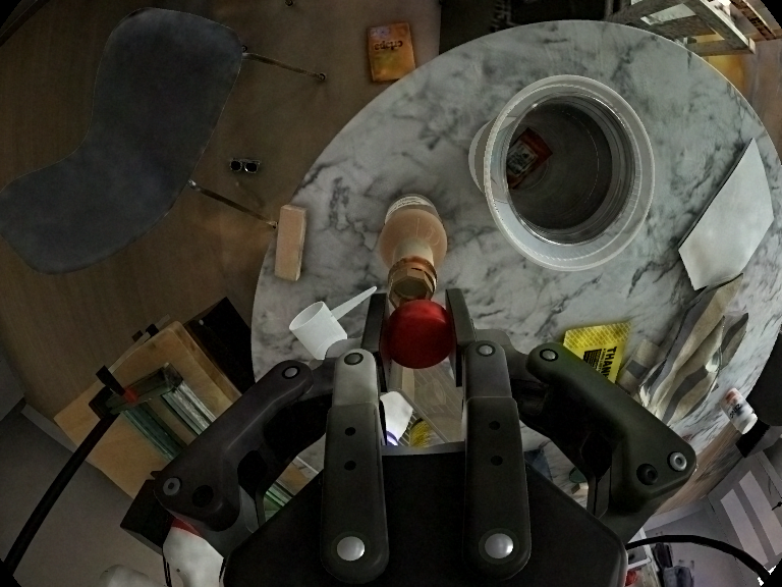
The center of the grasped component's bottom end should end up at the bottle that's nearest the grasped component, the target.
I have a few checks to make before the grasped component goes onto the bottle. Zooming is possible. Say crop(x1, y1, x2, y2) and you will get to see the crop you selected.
crop(370, 240, 480, 350)
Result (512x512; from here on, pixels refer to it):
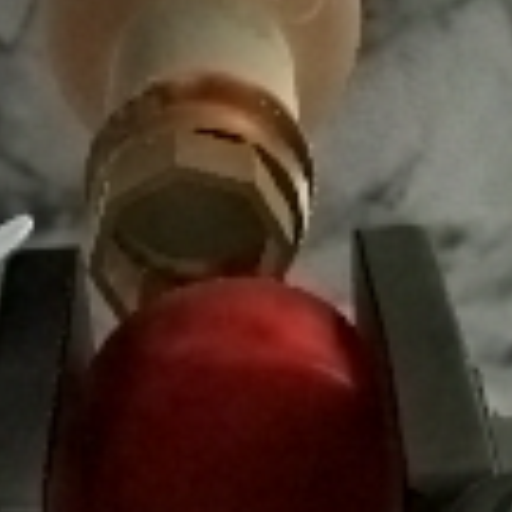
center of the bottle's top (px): [189, 261]
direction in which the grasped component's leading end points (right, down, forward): [0.08, -0.44, 0.90]
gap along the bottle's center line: 26.7 mm
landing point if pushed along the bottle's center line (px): [224, 262]

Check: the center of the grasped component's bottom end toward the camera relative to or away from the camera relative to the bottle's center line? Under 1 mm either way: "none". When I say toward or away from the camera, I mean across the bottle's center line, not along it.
none
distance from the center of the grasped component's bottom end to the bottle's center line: 3.5 mm
